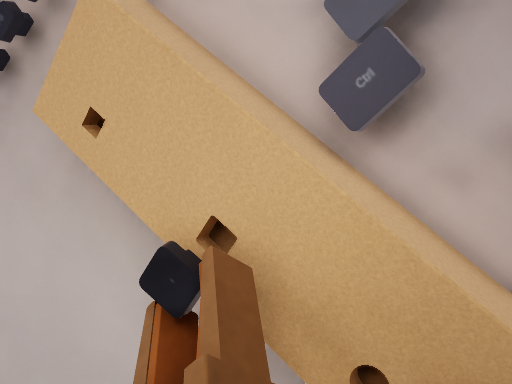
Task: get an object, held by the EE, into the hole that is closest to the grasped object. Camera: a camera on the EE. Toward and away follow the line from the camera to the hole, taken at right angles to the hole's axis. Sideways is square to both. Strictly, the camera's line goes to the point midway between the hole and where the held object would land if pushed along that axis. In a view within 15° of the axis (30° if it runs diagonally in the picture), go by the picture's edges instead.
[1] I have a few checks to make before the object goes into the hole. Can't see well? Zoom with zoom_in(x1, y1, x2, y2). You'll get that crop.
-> zoom_in(140, 180, 290, 330)
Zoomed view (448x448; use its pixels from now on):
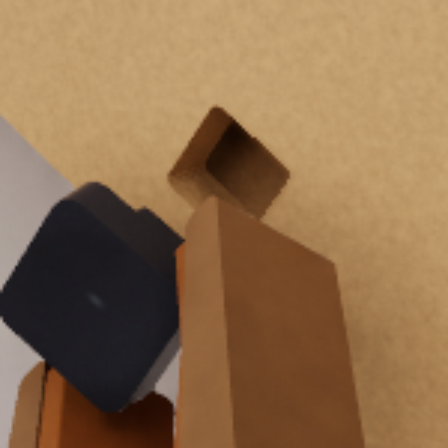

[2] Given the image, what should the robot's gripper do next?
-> Swing the object's tail end 4° up in the image and 4° away from the camera, pivoting on its leading end. Shift the object 5.1 mm up in the image and 3.4 mm towards the camera. Then slide it straight in.

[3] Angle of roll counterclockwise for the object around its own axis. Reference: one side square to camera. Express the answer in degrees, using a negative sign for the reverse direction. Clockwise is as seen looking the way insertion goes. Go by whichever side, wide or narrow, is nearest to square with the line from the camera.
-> 21

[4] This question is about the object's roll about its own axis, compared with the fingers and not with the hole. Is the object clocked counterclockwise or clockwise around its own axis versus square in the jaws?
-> counterclockwise
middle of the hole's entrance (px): (226, 177)
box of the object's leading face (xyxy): [100, 203, 210, 326]
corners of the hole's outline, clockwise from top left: (215, 101), (292, 173), (238, 252), (164, 180)
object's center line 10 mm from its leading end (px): (98, 301)
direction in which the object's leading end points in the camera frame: [0.39, -0.18, 0.90]
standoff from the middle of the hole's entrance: 11.5 mm
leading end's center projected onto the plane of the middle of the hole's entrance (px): (221, 234)
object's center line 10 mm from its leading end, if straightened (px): (89, 295)
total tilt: 6°
